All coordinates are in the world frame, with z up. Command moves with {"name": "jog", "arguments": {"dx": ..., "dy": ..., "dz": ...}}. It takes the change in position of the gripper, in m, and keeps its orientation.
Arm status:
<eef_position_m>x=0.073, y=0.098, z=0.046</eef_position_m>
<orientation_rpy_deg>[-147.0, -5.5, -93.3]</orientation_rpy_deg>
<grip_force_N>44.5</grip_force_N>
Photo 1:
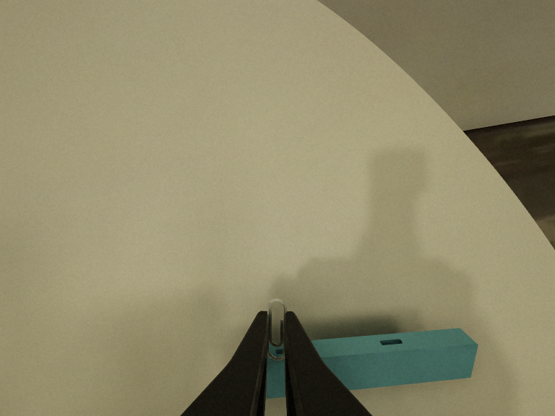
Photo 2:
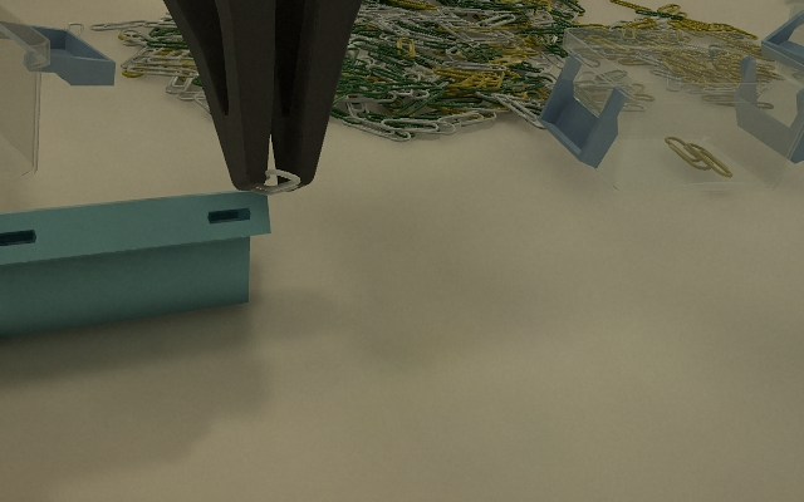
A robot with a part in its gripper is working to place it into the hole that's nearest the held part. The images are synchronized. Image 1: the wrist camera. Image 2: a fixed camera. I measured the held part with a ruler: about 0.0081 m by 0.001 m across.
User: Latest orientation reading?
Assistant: [-147.0, -5.5, -93.3]
